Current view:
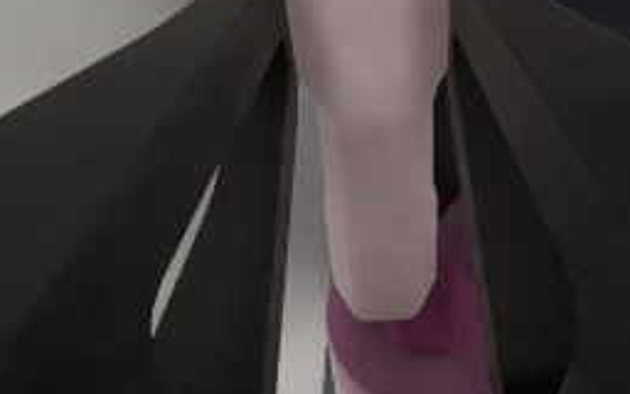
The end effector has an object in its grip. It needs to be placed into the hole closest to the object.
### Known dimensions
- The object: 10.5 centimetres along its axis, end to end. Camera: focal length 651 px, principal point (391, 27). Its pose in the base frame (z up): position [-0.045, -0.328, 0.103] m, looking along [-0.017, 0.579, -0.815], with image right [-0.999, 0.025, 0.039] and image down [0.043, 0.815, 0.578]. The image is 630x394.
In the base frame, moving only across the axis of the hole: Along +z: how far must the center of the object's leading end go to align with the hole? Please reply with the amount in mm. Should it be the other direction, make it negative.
3
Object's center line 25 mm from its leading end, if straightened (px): (380, 192)
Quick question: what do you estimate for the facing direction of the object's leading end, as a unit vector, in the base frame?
[0.00, 1.00, 0.03]
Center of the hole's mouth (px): (429, 303)
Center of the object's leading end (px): (385, 280)
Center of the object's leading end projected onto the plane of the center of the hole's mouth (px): (385, 292)
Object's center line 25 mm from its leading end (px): (379, 188)
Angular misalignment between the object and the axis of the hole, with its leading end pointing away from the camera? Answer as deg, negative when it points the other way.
-2
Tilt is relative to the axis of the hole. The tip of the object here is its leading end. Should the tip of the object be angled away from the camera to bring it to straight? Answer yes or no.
yes
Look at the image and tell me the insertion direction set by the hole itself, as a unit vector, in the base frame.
[0.00, 1.00, 0.00]
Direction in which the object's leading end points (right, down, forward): [0.03, 0.83, 0.55]
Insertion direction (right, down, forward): [0.03, 0.81, 0.58]
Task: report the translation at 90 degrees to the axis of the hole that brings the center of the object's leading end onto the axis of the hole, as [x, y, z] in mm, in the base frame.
[-8.1, 0.0, 2.8]
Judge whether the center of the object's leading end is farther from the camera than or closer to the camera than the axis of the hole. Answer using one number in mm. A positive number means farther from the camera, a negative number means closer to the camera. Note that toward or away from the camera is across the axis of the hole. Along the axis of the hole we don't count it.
2
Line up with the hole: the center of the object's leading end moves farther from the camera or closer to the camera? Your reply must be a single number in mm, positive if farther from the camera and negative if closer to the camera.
-2
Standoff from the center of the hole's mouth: 4 mm
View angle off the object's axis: 35°
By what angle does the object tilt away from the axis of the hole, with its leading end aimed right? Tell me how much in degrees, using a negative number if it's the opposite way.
0
